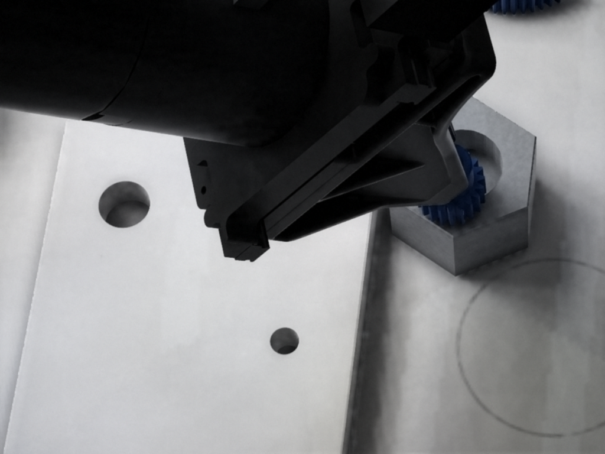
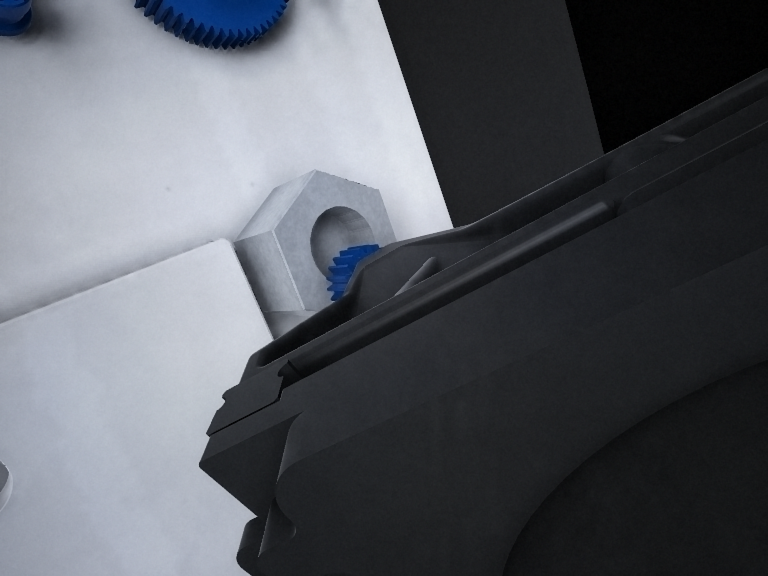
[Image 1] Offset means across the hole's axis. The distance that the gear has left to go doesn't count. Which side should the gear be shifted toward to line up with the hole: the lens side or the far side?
the far side

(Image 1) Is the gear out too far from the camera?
No

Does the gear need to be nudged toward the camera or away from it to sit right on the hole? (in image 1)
Away from it

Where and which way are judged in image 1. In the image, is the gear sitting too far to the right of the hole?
No

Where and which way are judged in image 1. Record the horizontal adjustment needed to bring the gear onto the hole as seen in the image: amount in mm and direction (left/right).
4.1 mm right

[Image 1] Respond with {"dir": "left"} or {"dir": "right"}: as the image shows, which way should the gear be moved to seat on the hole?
{"dir": "right"}
